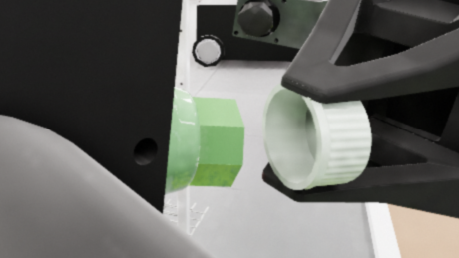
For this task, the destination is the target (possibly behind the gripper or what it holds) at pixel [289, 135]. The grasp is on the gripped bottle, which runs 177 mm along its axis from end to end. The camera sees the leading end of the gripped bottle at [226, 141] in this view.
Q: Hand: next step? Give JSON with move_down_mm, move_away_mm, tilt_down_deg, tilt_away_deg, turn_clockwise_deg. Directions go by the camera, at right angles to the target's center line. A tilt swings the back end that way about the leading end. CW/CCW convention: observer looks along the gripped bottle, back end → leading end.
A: {"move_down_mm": 0.1, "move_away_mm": -0.5, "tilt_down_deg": 7, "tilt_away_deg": -2, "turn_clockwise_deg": 0}
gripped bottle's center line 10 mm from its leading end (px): [193, 139]
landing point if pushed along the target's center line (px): [288, 135]
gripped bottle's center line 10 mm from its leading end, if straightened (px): [194, 143]
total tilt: 7 deg
